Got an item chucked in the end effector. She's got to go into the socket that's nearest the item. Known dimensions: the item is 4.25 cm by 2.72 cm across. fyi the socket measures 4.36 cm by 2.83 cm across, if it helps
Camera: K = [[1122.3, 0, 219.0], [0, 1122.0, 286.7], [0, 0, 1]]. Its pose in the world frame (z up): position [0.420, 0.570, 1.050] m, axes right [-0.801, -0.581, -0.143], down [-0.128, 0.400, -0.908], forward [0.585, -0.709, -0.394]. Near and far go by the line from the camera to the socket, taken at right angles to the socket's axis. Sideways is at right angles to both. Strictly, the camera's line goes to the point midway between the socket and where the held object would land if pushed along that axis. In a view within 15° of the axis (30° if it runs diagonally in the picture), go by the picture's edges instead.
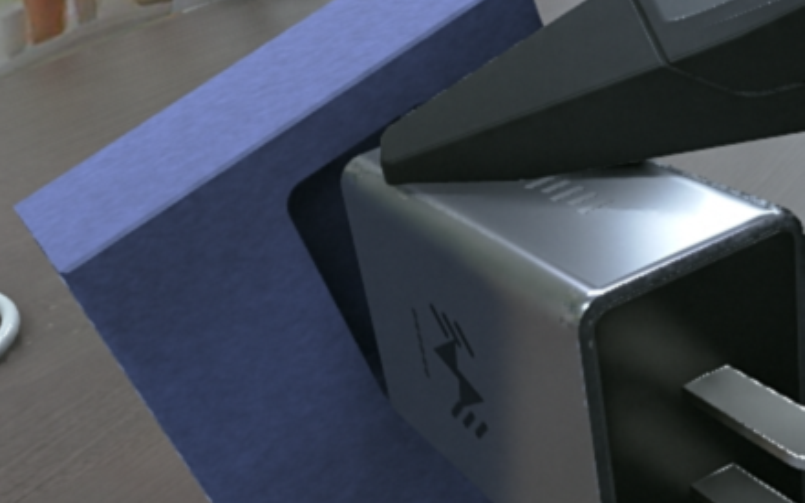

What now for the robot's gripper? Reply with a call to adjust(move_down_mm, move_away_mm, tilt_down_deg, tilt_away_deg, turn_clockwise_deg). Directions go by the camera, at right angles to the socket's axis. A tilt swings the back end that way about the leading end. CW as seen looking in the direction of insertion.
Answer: adjust(2.1, 3.4, -1, 0, -12)
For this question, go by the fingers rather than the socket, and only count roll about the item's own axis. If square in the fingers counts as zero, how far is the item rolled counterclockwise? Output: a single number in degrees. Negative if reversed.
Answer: -5
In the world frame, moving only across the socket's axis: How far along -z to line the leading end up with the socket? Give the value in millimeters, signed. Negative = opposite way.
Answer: +4
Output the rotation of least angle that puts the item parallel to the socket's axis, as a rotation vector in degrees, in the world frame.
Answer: [1, 1, 1]
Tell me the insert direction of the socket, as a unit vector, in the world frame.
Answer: [0.83, -0.55, 0.00]
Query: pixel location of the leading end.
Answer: (447, 263)
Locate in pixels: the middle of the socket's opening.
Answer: (412, 259)
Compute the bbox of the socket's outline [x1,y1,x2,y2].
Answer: [278, 91, 529, 411]
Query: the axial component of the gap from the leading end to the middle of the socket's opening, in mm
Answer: 13
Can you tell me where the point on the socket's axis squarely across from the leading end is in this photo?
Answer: (456, 285)
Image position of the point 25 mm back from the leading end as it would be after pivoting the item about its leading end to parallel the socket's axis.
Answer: (553, 325)
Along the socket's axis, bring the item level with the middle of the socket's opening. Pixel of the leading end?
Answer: (404, 238)
